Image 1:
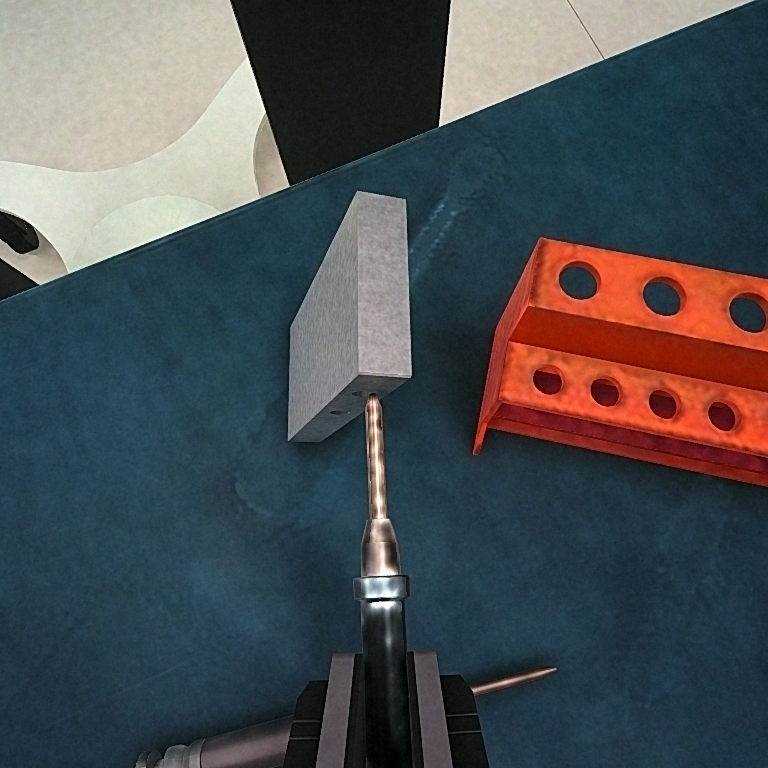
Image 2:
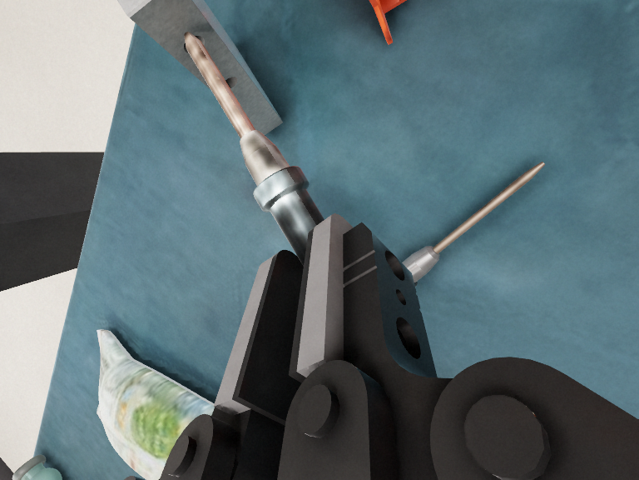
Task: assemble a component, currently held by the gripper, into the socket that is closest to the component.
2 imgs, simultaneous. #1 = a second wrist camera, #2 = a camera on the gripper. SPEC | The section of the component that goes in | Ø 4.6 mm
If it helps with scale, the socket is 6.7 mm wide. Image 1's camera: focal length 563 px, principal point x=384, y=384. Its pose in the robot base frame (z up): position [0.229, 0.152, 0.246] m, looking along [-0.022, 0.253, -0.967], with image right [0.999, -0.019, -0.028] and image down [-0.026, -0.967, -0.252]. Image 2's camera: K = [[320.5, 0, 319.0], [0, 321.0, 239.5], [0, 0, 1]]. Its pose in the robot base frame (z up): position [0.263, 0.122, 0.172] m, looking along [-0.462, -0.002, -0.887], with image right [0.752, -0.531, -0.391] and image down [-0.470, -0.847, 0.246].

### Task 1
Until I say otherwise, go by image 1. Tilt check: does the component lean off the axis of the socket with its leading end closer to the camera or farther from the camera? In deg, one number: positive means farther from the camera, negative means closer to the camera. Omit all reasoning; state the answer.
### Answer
+5

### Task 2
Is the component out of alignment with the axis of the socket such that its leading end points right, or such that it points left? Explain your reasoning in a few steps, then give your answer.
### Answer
Leading end at x=372, y=394
50 mm back along its center line: x=381, y=585
If it were straight, that would be at x=375, y=584
The difference has a component of 5.9 px right
At about 3.98 px/mm, that's 5.9 / 3.98 = 1.5 mm
Its back end leans asin(1.5 / 50) = 2° that way, so its leading end points left
So: left

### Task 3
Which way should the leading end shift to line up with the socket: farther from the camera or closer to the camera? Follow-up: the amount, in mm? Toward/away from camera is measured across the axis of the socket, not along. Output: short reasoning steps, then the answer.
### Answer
Image 1: leading end at x=372, y=394, socket at x=362, y=393
Image 2: leading end at x=187, y=35, socket at x=194, y=45
Let g be the gap along the axis, d the offset away from image 1's camera, and s the offset to the right in image 1
s ≈ 2.8 mm
In image 1 it looks 0.2 mm out along the axis: 0.97 g + 0.24 d = 0.2
In image 2 it looks -0.1 mm across the axis (right is positive): 0.42 d + 0.91 s = -0.1
Solving: g = 1.8 mm, d = -6.3 mm
So: 6.3 mm farther

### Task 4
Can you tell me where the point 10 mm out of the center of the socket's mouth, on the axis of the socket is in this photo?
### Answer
x=363, y=428

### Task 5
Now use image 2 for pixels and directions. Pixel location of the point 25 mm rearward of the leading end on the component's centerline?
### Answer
x=233, y=109

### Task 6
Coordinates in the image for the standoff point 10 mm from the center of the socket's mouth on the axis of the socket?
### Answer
x=212, y=73

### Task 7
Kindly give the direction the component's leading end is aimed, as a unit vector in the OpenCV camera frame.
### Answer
[-0.52, -0.85, 0.09]

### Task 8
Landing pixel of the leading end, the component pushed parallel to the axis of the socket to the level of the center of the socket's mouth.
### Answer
x=184, y=29

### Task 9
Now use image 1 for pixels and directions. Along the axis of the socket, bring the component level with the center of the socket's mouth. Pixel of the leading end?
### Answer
x=372, y=388
